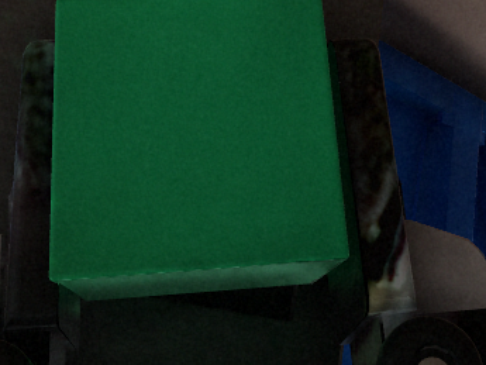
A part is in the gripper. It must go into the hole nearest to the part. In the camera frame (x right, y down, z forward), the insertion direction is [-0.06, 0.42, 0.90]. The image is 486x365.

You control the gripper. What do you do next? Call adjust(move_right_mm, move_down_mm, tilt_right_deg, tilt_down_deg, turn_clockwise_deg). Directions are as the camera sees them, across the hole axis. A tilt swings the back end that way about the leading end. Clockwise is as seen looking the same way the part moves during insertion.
adjust(-0.3, -0.1, -1, 0, 14)

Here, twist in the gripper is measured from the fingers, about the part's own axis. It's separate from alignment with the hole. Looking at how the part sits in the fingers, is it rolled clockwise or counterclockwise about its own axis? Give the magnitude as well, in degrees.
1.4° counterclockwise
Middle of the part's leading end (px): [196, 176]
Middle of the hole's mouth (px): [194, 176]
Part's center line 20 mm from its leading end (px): [195, 148]
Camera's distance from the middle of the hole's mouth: 14.8 cm
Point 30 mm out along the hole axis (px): [190, 130]

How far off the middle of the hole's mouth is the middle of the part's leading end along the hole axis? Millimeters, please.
Unclear from nearly end-on: about 0 to 13 mm. A side view would settle it.
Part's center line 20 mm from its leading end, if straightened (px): [193, 147]
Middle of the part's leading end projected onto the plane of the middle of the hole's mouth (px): [196, 176]
